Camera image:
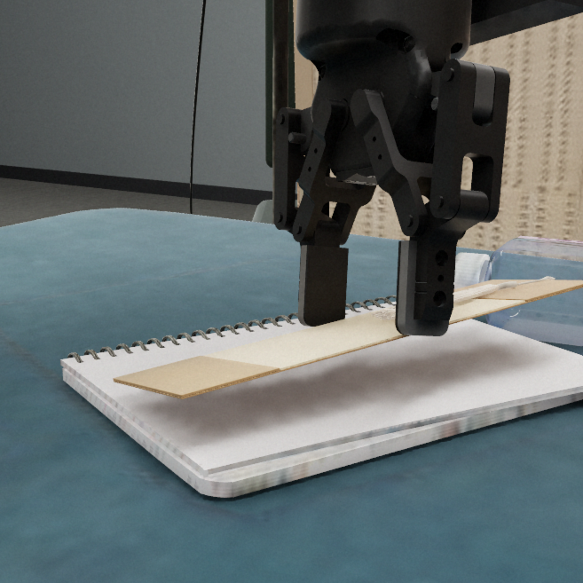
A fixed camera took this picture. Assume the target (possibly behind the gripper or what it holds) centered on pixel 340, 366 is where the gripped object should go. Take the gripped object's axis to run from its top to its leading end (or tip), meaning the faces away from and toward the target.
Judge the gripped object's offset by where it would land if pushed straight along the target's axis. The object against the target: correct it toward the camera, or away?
away
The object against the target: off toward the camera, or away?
toward the camera
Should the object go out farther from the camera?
Yes
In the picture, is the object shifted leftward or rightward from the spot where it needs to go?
It's shifted rightward.
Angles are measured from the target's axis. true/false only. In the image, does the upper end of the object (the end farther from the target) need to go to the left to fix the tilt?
false
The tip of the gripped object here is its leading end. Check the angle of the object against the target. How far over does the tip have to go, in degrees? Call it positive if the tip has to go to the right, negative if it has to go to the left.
-10°
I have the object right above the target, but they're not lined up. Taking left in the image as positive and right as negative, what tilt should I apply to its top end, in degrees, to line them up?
-10°
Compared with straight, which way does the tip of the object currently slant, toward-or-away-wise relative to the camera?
Toward the camera
